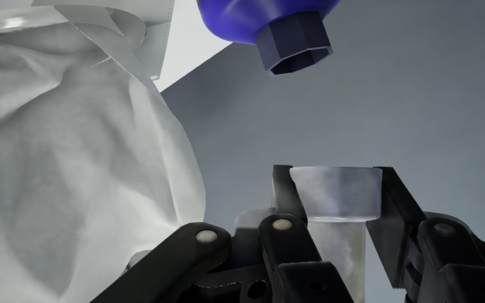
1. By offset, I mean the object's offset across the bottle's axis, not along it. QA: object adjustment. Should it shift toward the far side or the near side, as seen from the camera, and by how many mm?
Near side, 3 mm
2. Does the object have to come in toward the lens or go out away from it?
in
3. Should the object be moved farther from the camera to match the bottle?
No
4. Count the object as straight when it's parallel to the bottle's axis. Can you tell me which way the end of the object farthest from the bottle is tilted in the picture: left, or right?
Left
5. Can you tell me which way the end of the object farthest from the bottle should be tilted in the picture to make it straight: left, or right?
Right
